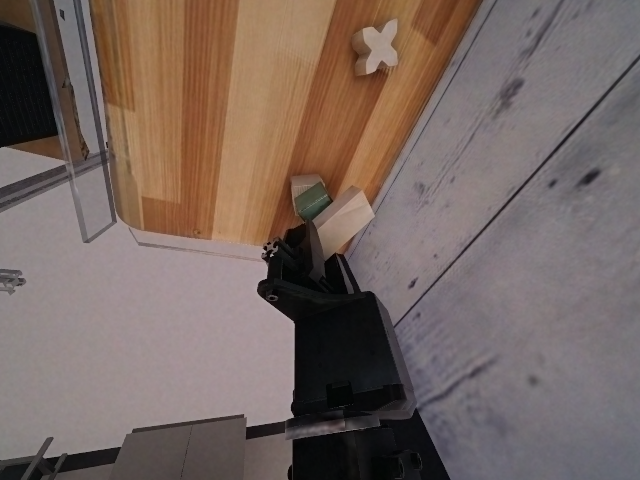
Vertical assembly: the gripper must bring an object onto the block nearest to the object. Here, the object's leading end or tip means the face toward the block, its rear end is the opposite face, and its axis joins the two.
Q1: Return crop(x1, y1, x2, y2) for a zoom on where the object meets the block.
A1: crop(230, 100, 430, 300)
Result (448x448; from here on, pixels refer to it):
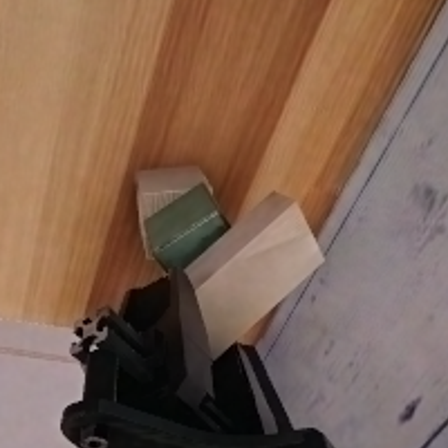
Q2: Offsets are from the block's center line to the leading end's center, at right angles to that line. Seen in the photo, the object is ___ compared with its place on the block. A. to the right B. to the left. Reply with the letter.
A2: B
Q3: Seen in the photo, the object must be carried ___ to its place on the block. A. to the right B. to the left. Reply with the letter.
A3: A
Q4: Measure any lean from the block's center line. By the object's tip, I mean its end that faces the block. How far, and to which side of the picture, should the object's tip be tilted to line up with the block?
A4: 16° to the right
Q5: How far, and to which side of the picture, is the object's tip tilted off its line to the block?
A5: 16° to the left
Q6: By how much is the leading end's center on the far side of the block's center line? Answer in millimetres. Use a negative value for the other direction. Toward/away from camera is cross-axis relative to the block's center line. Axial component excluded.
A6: 7.7
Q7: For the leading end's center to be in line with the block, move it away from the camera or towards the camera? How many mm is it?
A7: Towards, 7.7 mm
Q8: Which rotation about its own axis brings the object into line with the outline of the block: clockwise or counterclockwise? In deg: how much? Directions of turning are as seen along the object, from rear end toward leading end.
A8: Clockwise, 1°
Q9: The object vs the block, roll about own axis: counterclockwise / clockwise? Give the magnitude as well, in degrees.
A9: Counterclockwise, 1°
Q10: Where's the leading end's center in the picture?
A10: (198,301)
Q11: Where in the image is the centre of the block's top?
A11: (204,259)
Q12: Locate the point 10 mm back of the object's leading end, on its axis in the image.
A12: (211,313)
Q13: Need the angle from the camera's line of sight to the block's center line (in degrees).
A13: 32°
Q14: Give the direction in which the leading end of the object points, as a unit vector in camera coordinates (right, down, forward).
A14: [-0.45, -0.46, 0.76]
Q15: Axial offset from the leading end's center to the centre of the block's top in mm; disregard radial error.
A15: 12.6 mm
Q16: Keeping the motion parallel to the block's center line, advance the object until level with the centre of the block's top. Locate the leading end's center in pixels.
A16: (191,283)
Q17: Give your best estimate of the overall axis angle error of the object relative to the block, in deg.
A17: 16°
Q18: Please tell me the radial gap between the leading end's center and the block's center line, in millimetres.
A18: 11.0 mm
